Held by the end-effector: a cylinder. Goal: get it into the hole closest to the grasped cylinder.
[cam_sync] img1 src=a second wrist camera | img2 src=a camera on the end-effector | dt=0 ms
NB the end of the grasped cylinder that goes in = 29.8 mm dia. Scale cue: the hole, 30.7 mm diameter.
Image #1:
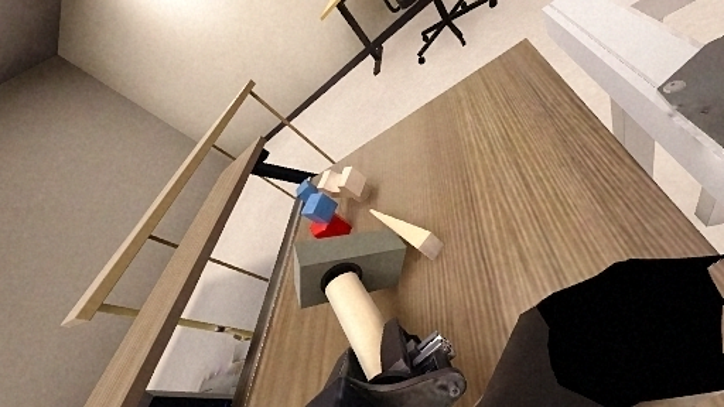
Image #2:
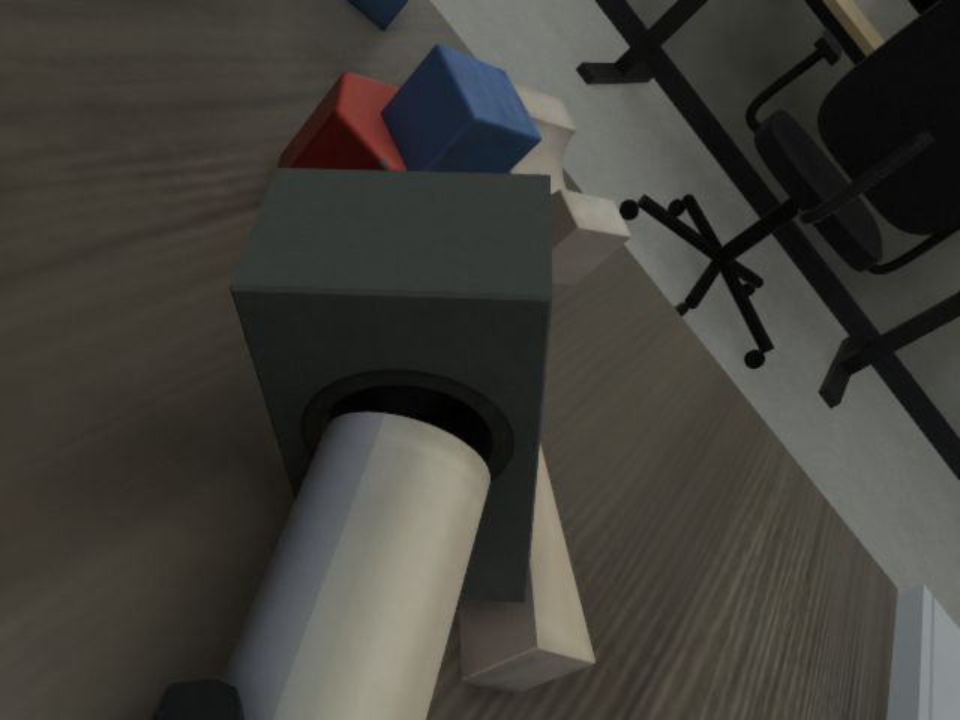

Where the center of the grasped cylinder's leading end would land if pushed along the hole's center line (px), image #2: (411, 433)
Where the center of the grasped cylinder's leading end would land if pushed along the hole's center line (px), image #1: (339, 279)

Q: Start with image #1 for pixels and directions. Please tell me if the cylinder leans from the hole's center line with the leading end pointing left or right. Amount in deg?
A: 5° left

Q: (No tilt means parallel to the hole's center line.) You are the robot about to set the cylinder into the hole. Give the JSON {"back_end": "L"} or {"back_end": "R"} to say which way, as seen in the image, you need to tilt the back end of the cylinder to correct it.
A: {"back_end": "L"}
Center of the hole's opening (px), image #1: (342, 279)
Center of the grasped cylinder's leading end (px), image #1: (341, 283)
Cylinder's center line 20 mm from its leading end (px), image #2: (370, 564)
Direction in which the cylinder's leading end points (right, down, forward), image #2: [0.25, -0.81, 0.53]
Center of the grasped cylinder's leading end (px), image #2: (408, 454)

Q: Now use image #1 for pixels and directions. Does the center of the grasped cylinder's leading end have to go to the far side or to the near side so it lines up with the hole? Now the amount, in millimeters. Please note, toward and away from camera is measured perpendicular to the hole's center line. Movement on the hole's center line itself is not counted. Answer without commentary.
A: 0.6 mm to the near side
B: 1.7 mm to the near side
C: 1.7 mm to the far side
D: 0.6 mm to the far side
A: C
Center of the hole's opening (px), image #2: (407, 441)

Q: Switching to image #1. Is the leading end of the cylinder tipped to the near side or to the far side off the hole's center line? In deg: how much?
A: 15° to the near side

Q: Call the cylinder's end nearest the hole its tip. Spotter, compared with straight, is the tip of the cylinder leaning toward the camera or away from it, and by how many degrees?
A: Toward the camera, 15°
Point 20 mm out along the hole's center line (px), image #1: (350, 297)
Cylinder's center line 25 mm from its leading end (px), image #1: (355, 309)
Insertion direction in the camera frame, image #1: [-0.37, -0.45, 0.81]
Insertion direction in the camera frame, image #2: [0.05, -0.73, 0.69]
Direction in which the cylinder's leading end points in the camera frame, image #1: [-0.50, -0.60, 0.62]
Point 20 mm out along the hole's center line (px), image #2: (393, 540)

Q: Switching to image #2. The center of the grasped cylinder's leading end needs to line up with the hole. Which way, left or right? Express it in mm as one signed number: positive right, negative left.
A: -0.5

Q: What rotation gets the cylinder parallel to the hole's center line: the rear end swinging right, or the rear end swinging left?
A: Right

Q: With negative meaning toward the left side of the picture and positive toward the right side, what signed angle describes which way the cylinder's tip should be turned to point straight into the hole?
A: -10°
